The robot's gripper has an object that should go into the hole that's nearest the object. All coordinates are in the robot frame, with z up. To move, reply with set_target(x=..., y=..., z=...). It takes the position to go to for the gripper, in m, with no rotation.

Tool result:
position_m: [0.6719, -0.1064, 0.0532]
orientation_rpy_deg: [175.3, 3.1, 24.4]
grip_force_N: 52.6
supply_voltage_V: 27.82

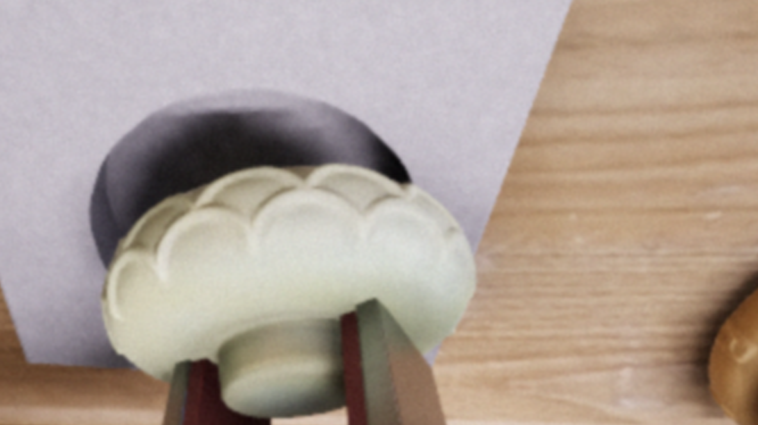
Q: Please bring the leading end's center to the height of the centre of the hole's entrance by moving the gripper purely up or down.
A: set_target(x=0.6719, y=-0.1064, z=0.0443)
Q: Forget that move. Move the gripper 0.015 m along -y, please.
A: set_target(x=0.6719, y=-0.1214, z=0.0532)
